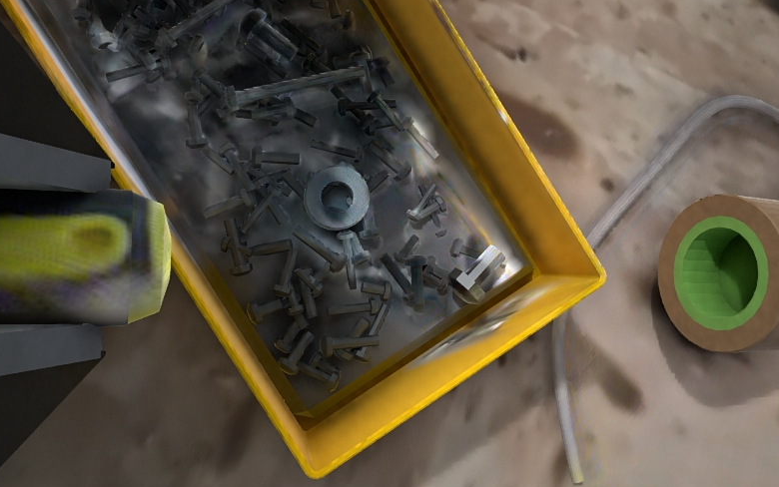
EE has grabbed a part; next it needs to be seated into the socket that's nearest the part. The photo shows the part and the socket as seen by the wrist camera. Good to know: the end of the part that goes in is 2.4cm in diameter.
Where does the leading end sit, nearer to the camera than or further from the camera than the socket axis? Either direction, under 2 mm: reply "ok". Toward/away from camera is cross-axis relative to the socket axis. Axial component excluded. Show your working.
Leading end at [169, 258], socket at [718, 272]
Gap along the axis ≈ 156.1 mm
Pushed straight in, it lands at [709, 273]
Its miss has a component of 9.6 px further from the camera
Scale that way ≈ 2.91 px/mm
Offset = 9.6 / 2.91 = 3.3 mm
Final answer: further
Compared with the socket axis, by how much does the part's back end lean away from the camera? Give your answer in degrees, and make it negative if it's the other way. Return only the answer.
18
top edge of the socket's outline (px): [718, 226]
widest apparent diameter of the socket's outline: 92 px
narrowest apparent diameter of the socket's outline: 76 px
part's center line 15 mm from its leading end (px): [77, 257]
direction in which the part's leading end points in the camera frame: [0.93, 0.04, 0.37]
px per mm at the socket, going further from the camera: 2.9
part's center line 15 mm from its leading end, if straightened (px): [80, 255]
